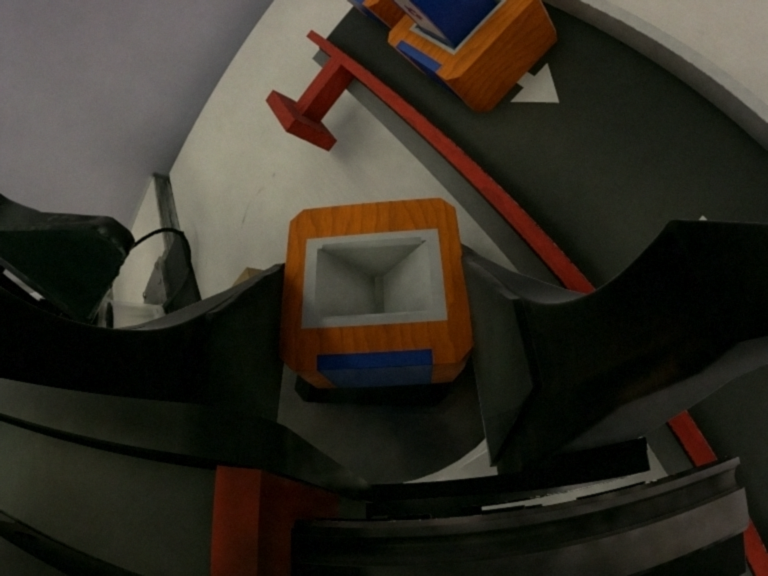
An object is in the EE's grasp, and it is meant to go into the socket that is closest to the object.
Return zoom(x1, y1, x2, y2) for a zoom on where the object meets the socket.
zoom(220, 150, 510, 440)
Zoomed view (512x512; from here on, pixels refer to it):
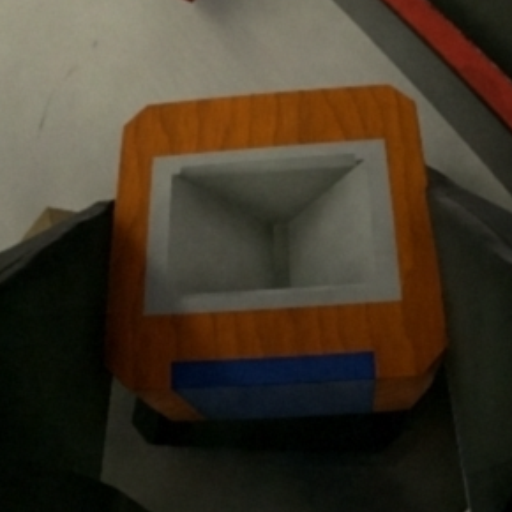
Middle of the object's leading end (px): (285, 284)
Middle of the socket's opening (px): (273, 325)
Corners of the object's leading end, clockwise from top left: (161, 178), (405, 160), (432, 408), (151, 421)
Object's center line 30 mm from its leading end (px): (269, 228)
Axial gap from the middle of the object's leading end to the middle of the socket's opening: 10.6 mm
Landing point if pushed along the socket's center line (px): (292, 307)
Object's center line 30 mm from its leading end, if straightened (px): (259, 202)

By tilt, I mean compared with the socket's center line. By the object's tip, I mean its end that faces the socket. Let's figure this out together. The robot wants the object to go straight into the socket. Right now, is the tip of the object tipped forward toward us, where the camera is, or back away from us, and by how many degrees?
Back away from us, 12 degrees.

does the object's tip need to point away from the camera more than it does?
no

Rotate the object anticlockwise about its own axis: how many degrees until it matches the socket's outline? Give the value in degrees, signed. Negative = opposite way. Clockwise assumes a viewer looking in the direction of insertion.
-5

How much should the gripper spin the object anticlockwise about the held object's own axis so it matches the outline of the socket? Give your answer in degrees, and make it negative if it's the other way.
-5

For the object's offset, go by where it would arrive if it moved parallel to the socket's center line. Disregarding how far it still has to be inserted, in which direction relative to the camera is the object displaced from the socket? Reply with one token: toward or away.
away
